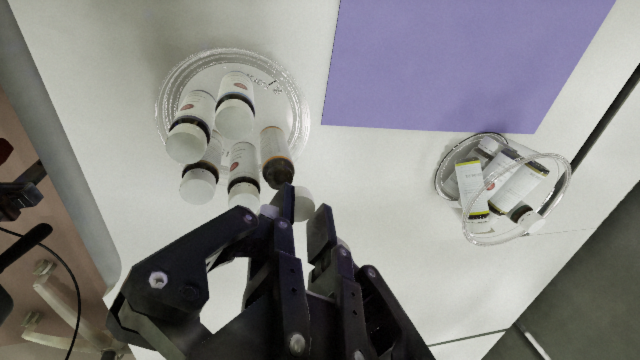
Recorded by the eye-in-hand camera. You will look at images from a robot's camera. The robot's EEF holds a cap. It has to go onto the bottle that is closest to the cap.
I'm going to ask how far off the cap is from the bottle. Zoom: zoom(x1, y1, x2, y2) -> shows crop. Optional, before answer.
zoom(240, 120, 340, 220)
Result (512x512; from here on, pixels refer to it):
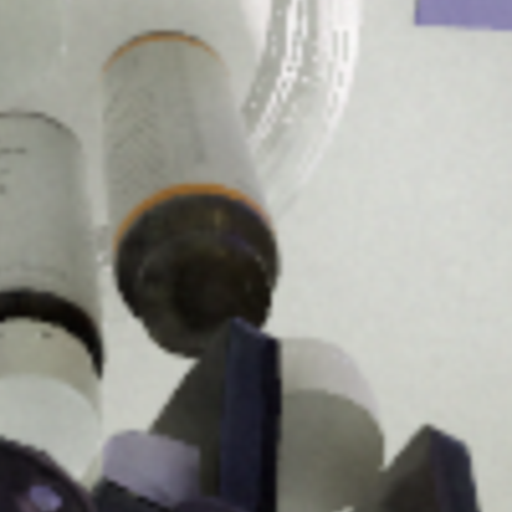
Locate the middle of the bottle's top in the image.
(206, 306)
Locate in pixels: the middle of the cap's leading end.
(292, 400)
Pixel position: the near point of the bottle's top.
(192, 252)
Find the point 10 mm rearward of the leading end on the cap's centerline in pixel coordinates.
(301, 443)
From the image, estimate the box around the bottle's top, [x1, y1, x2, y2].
[139, 251, 271, 359]
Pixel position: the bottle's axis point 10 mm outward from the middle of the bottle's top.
(214, 348)
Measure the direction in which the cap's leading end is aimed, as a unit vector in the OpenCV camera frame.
[-0.19, -0.50, 0.85]
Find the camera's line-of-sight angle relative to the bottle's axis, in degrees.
35°
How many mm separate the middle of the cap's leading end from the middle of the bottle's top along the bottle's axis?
14.2 mm
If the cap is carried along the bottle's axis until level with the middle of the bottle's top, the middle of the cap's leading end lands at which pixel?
(276, 340)
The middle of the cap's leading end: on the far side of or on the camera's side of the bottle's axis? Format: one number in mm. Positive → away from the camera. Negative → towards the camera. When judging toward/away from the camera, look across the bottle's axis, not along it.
8.3
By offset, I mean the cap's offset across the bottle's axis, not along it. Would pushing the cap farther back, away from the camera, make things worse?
Yes
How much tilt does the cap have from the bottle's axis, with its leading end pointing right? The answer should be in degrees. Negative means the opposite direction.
2
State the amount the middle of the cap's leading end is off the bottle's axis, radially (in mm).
12.0 mm
